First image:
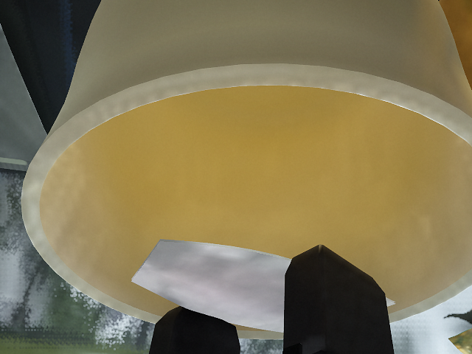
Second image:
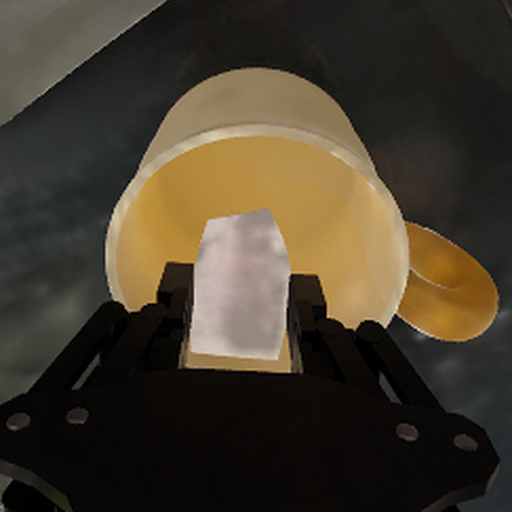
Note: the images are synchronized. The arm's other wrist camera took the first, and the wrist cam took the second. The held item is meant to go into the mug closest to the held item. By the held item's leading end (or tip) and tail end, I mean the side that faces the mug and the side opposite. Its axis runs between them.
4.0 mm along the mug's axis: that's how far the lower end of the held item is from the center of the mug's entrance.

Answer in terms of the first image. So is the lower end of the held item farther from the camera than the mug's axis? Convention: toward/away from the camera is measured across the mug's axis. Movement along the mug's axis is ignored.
yes
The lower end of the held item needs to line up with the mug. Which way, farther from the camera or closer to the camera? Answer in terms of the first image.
closer
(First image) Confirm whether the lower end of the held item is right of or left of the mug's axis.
left
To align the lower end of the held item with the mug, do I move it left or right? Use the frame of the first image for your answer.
right
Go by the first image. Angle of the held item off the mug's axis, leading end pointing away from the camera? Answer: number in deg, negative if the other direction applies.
-6
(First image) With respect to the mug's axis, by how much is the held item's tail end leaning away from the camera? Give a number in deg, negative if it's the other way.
6
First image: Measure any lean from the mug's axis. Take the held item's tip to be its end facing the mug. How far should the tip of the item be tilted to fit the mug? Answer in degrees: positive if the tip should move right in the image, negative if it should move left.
+6°
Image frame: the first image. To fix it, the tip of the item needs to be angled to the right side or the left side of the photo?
It needs to be angled to the right side.
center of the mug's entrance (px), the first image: [265, 255]
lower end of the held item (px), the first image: [246, 277]
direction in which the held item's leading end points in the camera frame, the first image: [-0.08, -0.84, 0.54]
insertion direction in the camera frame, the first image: [0.04, -0.78, 0.62]
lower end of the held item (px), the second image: [243, 272]
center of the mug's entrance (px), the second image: [256, 269]
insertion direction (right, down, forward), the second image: [0.03, -0.35, 0.94]
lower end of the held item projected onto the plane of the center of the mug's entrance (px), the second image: [244, 265]
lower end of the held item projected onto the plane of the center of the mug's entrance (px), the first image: [246, 259]
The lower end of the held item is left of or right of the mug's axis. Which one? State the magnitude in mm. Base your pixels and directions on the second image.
left, 3.8 mm
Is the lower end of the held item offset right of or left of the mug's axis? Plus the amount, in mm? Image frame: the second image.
left, 3.8 mm
